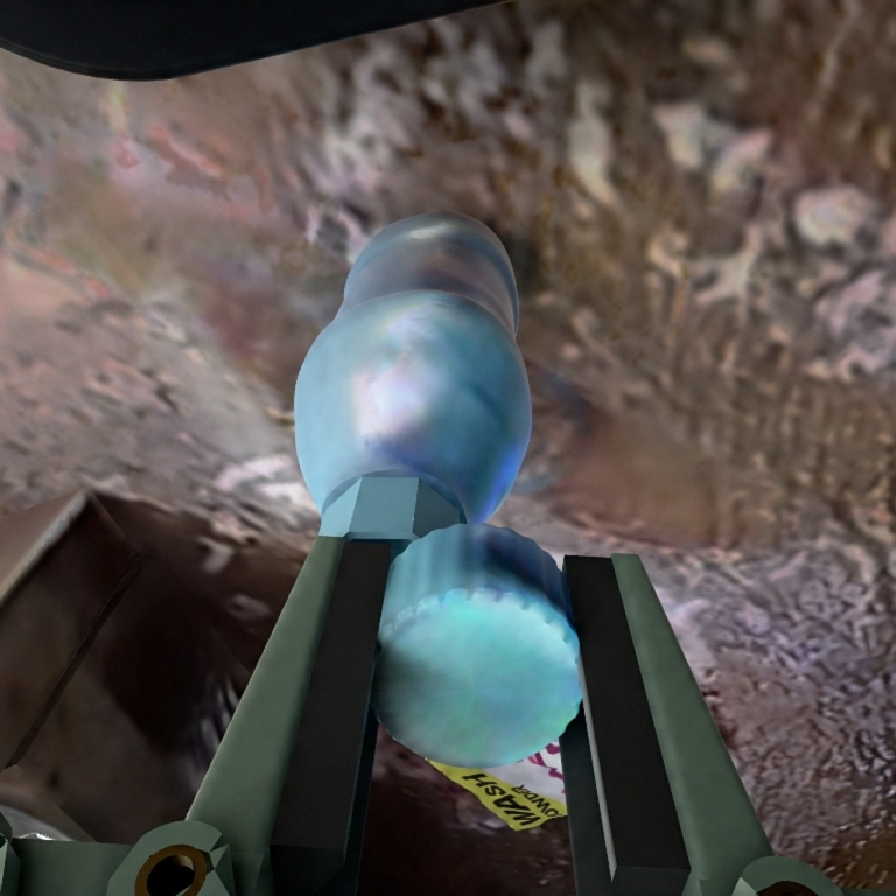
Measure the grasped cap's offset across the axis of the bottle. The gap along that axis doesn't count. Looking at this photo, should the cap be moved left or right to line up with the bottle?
It should be moved left.

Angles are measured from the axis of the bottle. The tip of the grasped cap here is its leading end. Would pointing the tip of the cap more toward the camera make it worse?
No

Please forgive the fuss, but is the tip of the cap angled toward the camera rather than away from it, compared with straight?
No

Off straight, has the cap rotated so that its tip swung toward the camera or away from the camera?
Away from the camera

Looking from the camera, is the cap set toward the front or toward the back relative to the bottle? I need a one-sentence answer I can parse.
It is set toward the front.

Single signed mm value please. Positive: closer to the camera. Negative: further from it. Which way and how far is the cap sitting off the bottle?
1.7
